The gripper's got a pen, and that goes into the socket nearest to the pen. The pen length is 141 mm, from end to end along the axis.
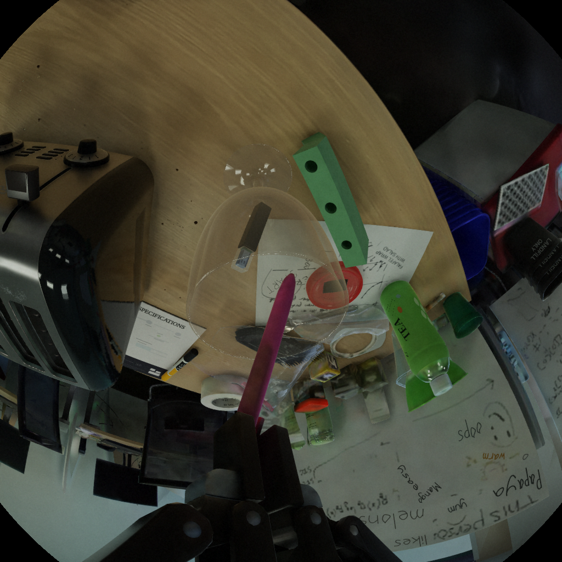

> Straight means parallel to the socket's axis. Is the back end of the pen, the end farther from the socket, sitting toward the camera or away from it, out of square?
Away from it
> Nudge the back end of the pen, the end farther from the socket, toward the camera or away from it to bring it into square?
Toward the camera
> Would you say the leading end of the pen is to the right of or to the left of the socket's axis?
left
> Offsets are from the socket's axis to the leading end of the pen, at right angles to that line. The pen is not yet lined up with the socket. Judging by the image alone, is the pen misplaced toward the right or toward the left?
Toward the left
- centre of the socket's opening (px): (330, 208)
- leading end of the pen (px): (292, 273)
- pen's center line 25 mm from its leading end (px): (282, 305)
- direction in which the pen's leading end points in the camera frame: [0.25, -0.73, 0.64]
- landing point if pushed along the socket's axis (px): (322, 202)
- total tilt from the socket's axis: 5°
